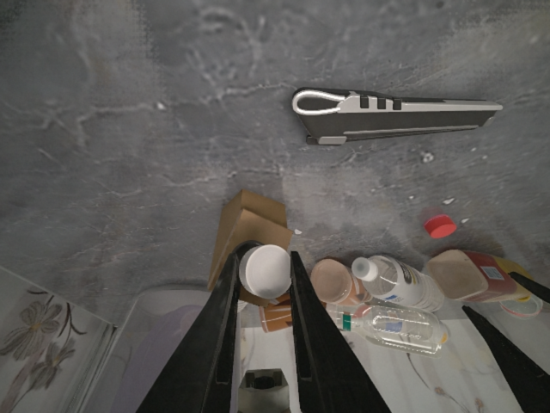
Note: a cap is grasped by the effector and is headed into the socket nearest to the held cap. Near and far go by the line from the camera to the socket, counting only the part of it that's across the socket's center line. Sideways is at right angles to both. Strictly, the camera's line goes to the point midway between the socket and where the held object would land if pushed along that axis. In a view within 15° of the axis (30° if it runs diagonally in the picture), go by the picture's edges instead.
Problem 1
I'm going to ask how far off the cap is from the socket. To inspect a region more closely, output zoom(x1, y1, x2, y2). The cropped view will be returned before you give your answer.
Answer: zoom(210, 200, 310, 300)
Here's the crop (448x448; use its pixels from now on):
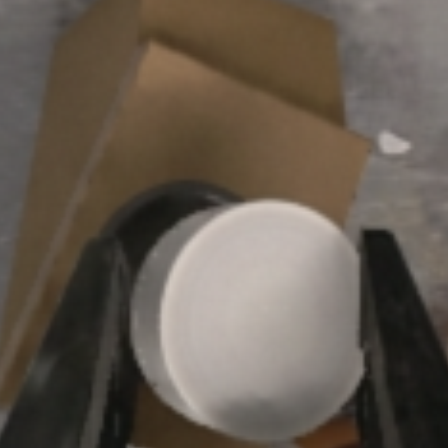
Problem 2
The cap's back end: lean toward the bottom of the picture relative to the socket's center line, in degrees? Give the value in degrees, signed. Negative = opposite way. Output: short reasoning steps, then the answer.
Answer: Leading end at (233, 312)
10 mm back along its center line: (255, 314)
If it were straight, that would be at (255, 322)
The difference has a component of 7.8 px toward the top of the picture
At about 7.56 px/mm, that's 7.8 / 7.56 = 1.0 mm
Its back end leans asin(1.0 / 10) = 6° that way, so its leading end points toward the bottom of the picture
So: -6
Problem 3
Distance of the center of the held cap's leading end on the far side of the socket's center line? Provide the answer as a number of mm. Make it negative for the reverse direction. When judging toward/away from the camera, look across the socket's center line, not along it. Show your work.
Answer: Leading end at (233, 312), socket at (185, 282)
Gap along the axis ≈ 37.4 mm
Pushed straight in, it lands at (174, 282)
Its miss has a component of 10.4 px to the near side
Scale that way ≈ 5.12 px/mm
Offset = 10.4 / 5.12 = 2.0 mm
So: -2.0
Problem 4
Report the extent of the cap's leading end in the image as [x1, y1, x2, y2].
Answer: [129, 206, 328, 424]
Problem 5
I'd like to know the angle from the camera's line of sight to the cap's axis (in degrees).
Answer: 18°
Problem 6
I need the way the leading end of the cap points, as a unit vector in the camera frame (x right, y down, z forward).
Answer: [-0.37, 0.25, 0.90]
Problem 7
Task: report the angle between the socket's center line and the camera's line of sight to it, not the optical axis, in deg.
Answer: 16°
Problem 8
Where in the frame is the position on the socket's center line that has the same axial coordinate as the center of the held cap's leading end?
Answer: (247, 312)
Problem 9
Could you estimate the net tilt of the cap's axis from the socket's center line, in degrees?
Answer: 6°
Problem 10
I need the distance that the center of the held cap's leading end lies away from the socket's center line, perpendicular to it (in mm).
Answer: 2.2 mm
